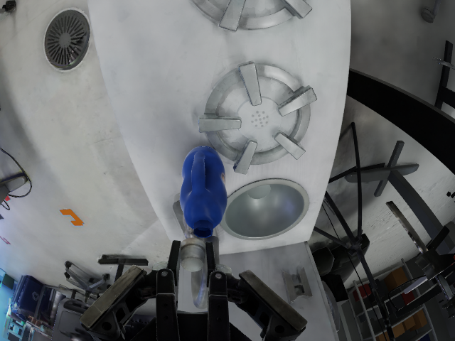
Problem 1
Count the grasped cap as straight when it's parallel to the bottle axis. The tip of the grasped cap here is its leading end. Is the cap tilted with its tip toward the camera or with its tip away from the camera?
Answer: It's tilted 19.6° with its tip away from the camera.
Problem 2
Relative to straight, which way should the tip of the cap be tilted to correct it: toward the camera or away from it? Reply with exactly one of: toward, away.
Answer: toward
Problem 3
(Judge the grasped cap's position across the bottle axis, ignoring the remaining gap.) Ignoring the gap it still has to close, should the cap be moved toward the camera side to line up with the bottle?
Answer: Yes
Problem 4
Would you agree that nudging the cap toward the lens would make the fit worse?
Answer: No
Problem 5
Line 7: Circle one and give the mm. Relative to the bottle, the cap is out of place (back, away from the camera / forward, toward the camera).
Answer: Back, away from the camera, 5.1 mm
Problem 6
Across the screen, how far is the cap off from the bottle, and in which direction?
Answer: 9.5 mm to the left
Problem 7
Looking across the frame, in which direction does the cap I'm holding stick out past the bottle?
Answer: To the left.
